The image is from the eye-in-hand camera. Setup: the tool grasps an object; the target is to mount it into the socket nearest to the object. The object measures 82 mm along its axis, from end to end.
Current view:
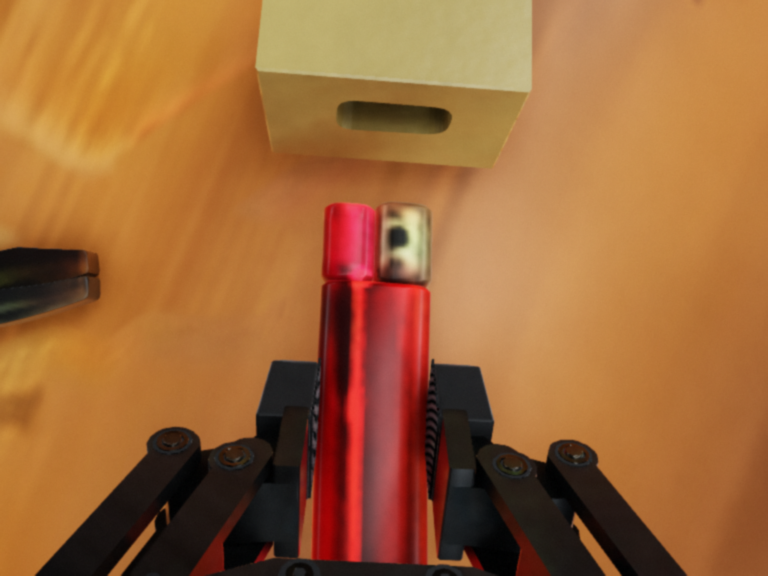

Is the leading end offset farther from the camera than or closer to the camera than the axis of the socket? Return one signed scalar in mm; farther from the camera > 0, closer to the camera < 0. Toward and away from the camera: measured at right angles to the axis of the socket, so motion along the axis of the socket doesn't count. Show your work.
Leading end at (378, 205), socket at (393, 118)
Gap along the axis ≈ 17.8 mm
Pushed straight in, it lands at (383, 123)
Its miss has a component of 5.0 px farther from the camera
Scale that way ≈ 2.35 px/mm
Offset = 5.0 / 2.35 = 2.1 mm
Answer: 2.1

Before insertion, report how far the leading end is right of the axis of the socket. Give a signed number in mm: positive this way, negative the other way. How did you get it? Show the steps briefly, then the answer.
Leading end at (378, 205), socket at (393, 118)
Gap along the axis ≈ 17.8 mm
Pushed straight in, it lands at (383, 123)
Its miss has a component of 10.0 px left
Scale that way ≈ 4.97 px/mm
Offset = 10.0 / 4.97 = 2.0 mm
Answer: -2.0

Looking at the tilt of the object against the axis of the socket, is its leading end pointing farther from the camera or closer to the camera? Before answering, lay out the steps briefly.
If it were straight, the object would be seen about 69° from end-on
It's seen about 74° from end-on
Its tail end leans 74 - 69 = 5° farther from the camera, so its leading end points closer to the camera
Answer: closer

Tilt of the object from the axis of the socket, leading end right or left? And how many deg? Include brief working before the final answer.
Leading end at (378, 205)
50 mm back along its center line: (369, 466)
If it were straight, that would be at (363, 466)
The difference has a component of 6.3 px right
At about 5.49 px/mm, that's 6.3 / 5.49 = 1.1 mm
Its tail end leans asin(1.1 / 50) = 1° that way, so its leading end points left
Answer: left, 1 degree
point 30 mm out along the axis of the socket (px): (385, 262)
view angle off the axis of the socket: 62 degrees
